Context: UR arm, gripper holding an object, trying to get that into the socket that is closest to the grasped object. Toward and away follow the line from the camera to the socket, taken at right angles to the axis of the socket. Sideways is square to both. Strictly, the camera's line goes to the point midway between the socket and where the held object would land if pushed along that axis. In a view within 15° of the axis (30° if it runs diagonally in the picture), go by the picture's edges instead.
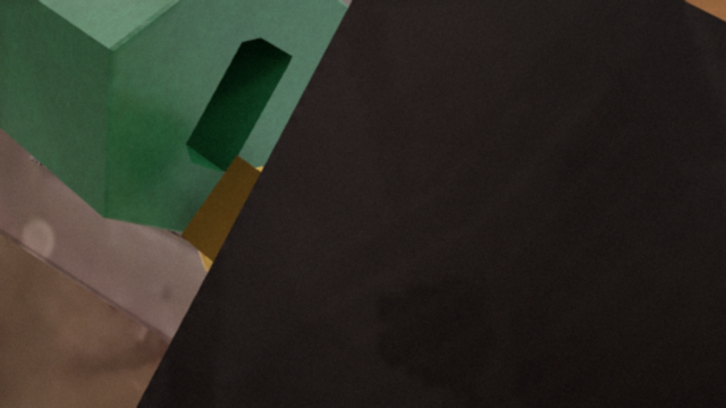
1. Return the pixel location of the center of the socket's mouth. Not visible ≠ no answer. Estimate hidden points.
(237, 105)
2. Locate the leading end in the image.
(224, 203)
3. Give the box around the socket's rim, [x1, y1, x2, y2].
[188, 39, 291, 173]
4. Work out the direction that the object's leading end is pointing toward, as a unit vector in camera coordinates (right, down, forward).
[-0.72, -0.48, 0.51]
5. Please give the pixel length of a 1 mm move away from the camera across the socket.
2.8
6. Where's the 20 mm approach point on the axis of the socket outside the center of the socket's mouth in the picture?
(295, 143)
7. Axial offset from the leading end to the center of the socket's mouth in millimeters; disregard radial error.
11.8 mm
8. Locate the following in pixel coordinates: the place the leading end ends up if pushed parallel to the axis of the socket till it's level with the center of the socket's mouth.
(192, 179)
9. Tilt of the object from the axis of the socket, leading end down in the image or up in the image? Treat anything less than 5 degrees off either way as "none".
none
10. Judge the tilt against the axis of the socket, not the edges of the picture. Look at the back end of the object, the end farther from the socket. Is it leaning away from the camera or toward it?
Toward it
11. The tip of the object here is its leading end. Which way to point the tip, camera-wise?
Toward the camera.
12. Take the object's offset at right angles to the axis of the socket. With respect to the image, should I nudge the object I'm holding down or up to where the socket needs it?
up
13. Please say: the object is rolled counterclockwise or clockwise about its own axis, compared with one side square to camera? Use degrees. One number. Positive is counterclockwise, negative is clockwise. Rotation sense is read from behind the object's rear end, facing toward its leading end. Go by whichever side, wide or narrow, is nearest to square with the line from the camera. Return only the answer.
5
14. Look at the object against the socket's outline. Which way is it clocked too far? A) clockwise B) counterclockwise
A
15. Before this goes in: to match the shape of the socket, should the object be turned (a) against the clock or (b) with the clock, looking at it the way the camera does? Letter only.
a
